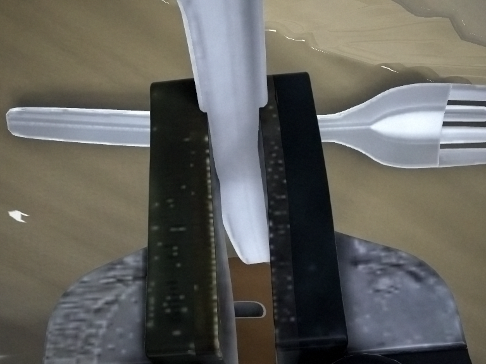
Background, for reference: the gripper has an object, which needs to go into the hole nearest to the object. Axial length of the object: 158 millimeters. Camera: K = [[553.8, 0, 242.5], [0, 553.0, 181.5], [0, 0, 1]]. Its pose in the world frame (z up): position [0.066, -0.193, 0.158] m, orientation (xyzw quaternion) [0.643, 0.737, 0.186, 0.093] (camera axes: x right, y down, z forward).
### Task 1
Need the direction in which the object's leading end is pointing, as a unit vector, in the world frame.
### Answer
[0.71, 0.28, -0.64]
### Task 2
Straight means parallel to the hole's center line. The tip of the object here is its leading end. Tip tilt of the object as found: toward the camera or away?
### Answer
As found, the tip is tilted 20° away from the camera.
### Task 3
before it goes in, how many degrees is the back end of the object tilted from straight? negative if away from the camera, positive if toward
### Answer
+20°
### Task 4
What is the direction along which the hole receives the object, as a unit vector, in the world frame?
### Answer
[0.91, 0.07, -0.41]
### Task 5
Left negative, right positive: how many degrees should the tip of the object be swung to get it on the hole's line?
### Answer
-8°
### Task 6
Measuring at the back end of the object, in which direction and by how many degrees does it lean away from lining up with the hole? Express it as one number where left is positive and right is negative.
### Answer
+8°
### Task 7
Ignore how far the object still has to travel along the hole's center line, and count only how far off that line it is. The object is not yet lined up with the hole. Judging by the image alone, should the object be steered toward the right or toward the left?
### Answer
Toward the left
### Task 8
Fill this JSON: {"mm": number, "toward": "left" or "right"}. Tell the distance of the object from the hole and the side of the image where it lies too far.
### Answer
{"mm": 1.7, "toward": "right"}
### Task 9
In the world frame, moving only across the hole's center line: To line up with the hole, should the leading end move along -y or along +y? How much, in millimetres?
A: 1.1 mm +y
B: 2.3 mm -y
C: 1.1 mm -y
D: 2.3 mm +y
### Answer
B
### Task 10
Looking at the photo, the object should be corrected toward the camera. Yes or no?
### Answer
Yes
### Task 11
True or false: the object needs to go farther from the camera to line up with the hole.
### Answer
False
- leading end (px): [260, 260]
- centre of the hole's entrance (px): [241, 309]
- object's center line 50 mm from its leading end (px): [237, 169]
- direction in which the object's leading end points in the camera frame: [0.10, 0.43, 0.90]
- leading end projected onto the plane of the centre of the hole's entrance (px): [250, 301]
